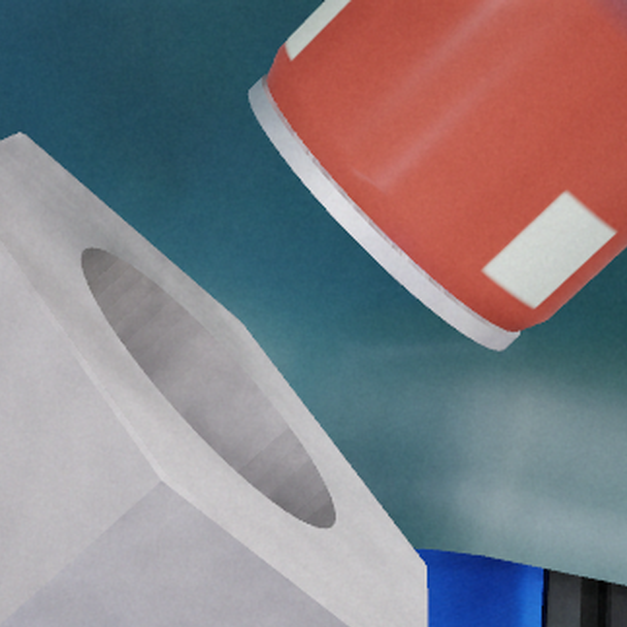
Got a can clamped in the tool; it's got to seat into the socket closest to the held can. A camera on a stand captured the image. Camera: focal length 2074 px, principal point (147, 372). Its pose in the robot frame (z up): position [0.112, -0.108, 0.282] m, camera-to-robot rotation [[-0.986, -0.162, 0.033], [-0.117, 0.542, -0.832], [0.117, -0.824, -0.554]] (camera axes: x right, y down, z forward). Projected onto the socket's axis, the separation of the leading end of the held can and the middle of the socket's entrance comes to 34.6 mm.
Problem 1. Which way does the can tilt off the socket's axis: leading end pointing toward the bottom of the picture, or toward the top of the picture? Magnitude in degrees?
2 deg down
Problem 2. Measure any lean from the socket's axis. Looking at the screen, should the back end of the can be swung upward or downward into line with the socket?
downward
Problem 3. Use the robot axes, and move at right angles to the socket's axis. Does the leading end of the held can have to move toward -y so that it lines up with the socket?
Yes
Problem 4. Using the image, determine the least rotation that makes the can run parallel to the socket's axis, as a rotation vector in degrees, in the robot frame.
[3, -3, 1]
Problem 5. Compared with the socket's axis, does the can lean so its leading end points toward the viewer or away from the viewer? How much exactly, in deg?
4 deg away
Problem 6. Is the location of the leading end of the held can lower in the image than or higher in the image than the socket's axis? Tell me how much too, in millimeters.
1.8 mm higher
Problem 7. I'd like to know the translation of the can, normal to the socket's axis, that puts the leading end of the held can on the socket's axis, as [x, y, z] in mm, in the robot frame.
[-1.8, -2.5, -2.3]
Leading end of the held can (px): (378, 216)
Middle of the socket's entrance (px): (210, 385)
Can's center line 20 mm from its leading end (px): (483, 114)
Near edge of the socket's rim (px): (179, 414)
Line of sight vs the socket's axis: 78 deg
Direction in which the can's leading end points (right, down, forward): [-0.68, 0.67, 0.29]
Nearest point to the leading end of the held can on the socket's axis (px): (389, 224)
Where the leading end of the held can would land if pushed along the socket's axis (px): (198, 379)
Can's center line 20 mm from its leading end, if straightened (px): (487, 118)
